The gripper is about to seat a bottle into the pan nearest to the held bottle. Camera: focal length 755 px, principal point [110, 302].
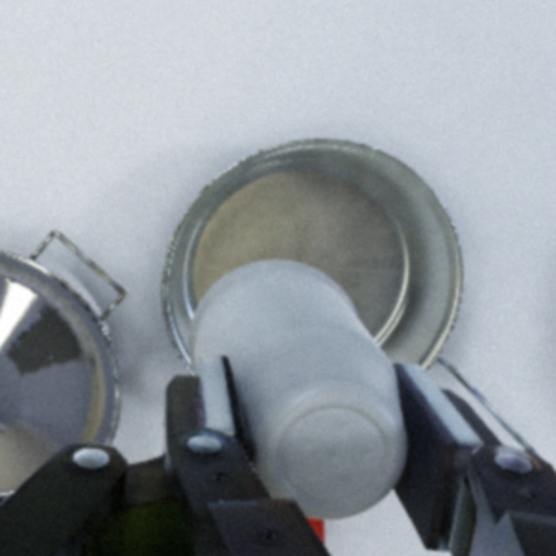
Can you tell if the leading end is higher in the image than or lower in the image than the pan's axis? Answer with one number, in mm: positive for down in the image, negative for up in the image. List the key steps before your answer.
Leading end at [272, 341], pan at [310, 290]
Gap along the axis ≈ 49.0 mm
Pushed straight in, it lands at [249, 296]
Its miss has a component of 7.0 px down in the image
Scale that way ≈ 2.91 px/mm
Offset = 7.0 / 2.91 = 2.4 mm
So: 2.4
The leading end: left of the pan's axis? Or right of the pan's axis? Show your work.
Leading end at [272, 341], pan at [310, 290]
Gap along the axis ≈ 49.0 mm
Pushed straight in, it lands at [249, 296]
Its miss has a component of 60.4 px left
Scale that way ≈ 3.03 px/mm
Offset = 60.4 / 3.03 = 19.9 mm
So: Left
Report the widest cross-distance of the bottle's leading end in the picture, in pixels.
171 px
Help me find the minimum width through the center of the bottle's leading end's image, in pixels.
160 px
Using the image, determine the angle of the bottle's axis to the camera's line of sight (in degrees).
19°
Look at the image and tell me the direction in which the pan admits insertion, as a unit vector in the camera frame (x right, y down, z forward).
[0.05, -0.26, 0.97]
